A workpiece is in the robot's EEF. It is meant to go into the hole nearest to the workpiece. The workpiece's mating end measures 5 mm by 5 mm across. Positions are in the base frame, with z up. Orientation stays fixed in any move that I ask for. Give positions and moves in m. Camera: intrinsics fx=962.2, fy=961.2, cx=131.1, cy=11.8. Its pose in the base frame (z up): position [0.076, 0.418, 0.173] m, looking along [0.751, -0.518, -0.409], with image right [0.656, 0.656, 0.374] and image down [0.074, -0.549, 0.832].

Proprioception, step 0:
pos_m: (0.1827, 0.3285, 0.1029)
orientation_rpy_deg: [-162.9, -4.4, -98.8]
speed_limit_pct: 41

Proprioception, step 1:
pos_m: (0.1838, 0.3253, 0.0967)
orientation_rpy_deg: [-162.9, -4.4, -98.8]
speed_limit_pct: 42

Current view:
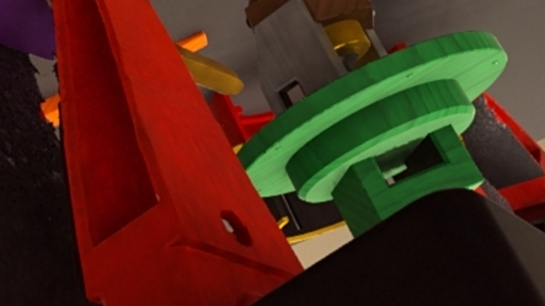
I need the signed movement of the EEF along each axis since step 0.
(0.0011, -0.0032, -0.0062)
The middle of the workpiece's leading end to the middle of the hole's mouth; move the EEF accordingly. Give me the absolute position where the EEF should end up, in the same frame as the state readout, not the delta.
(0.2074, 0.3236, 0.0985)
